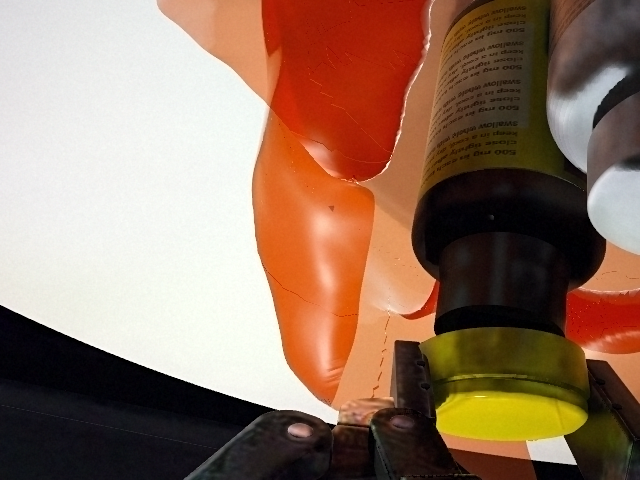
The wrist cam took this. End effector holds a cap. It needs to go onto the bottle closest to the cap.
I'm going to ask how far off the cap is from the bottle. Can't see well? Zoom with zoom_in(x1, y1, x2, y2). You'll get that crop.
zoom_in(300, 160, 580, 440)
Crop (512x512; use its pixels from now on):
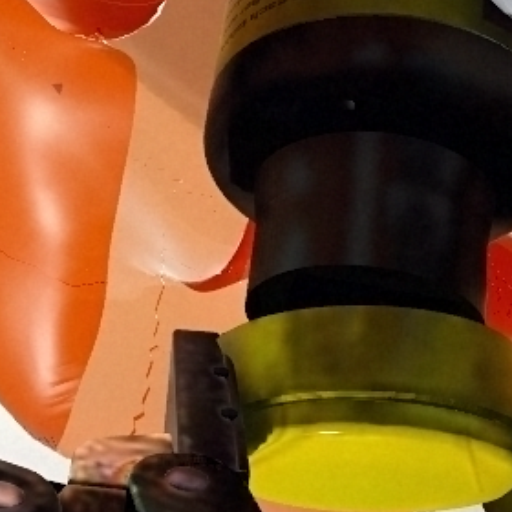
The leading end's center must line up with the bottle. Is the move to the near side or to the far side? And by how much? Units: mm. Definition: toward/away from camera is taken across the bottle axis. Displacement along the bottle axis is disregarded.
far side, 0.2 mm
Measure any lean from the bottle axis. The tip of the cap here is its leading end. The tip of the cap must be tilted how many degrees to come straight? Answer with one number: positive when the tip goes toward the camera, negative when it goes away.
-5°
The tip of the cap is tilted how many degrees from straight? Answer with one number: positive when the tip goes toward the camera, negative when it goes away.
+5°
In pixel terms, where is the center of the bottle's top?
[362, 322]
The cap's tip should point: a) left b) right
b
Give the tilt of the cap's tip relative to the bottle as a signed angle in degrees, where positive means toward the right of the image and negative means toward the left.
-6°
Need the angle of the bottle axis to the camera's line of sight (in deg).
64°
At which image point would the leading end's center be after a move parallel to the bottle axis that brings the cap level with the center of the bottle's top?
[363, 321]
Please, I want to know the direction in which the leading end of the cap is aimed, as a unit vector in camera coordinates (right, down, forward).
[0.09, -0.87, 0.48]
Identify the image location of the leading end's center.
[360, 363]
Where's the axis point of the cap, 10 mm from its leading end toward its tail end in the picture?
[363, 438]
